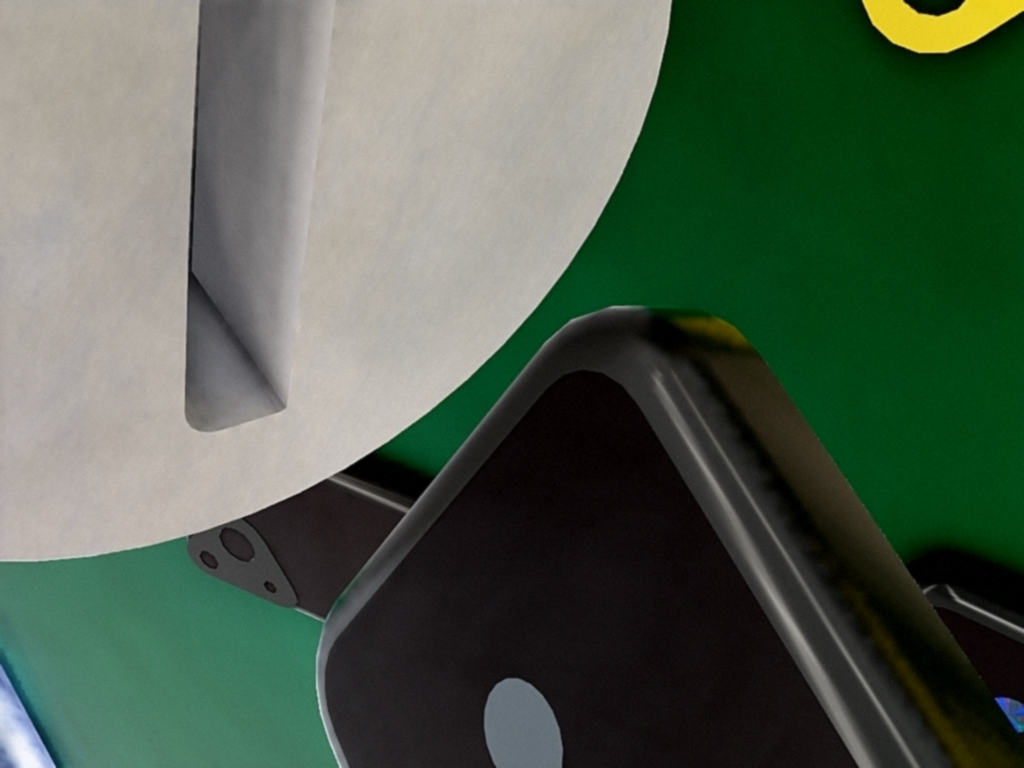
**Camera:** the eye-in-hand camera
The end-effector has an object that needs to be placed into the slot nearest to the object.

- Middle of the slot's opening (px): [253, 191]
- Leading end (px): [456, 477]
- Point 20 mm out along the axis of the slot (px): [396, 374]
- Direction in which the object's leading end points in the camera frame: [-0.44, -0.79, 0.43]
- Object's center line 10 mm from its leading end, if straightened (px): [537, 583]
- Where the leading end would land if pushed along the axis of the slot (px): [305, 280]
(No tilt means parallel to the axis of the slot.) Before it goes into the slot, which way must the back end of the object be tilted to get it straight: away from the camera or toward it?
The back end must be tilted 6° toward the camera.
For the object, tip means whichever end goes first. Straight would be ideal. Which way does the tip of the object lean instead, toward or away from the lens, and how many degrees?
Toward the lens, 6°
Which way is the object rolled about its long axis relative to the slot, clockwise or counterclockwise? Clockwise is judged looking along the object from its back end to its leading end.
Clockwise
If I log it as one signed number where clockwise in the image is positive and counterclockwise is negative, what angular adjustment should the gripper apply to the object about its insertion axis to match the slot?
-14°
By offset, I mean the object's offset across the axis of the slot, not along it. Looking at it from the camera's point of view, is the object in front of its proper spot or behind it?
behind
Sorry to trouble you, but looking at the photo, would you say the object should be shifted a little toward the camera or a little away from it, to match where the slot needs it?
toward
